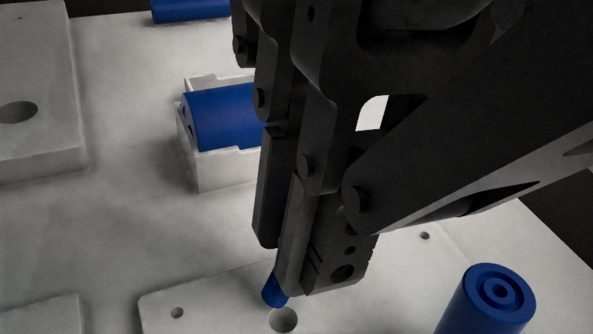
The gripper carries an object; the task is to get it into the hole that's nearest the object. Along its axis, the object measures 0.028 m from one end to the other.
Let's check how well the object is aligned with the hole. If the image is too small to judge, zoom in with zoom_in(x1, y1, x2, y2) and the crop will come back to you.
zoom_in(240, 234, 340, 334)
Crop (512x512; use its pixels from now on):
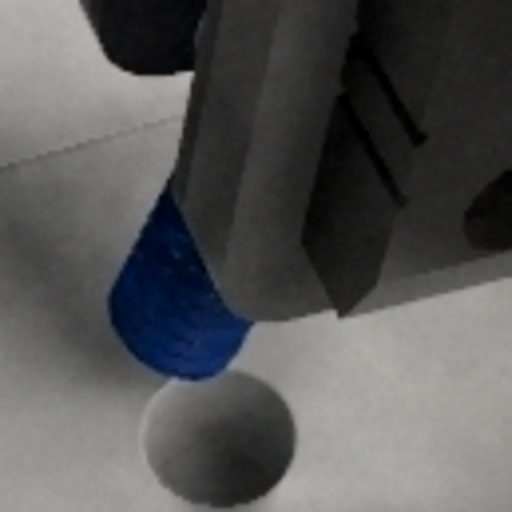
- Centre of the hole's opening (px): [218, 434]
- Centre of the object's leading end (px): [170, 327]
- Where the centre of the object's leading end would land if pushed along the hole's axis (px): [167, 379]
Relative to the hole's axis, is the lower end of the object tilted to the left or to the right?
Left
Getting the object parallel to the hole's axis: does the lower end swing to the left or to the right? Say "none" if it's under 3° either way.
Right
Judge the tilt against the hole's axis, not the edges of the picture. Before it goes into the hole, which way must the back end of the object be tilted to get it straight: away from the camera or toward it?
The back end must be tilted 12° toward the camera.
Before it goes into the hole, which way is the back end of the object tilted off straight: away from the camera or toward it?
The back end is tilted 12° away from the camera.
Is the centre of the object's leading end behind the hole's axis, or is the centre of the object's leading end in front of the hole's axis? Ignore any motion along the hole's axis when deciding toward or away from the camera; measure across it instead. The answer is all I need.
Behind
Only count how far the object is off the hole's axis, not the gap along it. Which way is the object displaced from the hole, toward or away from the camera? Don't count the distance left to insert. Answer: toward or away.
away
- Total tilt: 21°
